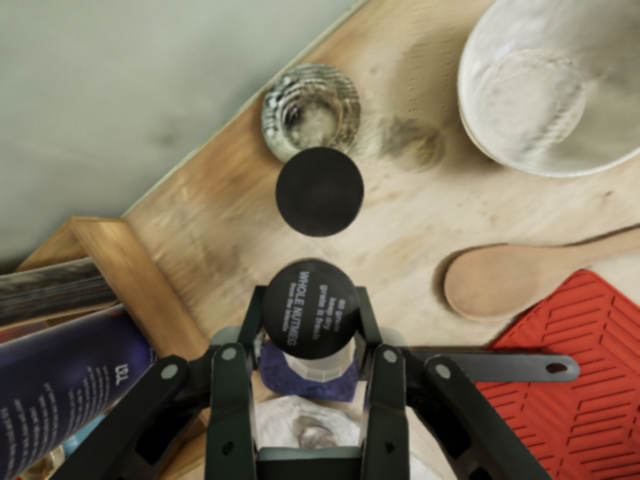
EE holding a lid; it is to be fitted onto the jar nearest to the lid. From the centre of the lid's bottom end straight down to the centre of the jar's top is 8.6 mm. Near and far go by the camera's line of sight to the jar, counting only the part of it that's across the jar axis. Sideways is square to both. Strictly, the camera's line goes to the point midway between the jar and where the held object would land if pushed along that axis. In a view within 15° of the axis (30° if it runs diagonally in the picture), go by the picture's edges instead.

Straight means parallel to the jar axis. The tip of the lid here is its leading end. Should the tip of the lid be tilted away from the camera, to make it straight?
No
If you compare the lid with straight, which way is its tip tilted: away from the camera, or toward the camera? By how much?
Away from the camera, 6 degrees
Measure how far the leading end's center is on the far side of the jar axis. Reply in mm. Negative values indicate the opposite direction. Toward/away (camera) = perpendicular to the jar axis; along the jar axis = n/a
-27
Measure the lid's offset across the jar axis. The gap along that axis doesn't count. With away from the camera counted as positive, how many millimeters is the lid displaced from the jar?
-27 mm
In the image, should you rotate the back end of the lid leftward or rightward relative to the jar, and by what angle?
Leftward, 10°
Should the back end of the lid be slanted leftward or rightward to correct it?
It should be slanted leftward.
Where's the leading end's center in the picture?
(310, 302)
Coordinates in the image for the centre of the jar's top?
(317, 347)
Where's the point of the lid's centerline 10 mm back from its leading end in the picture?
(311, 308)
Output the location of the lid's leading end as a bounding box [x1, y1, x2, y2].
[265, 257, 355, 347]
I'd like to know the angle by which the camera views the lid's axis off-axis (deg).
17°
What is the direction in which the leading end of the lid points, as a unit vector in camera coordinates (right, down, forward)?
[-0.07, -0.02, 1.00]
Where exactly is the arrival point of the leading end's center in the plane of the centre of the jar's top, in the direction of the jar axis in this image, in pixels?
(313, 297)
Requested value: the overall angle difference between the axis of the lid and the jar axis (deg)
12°
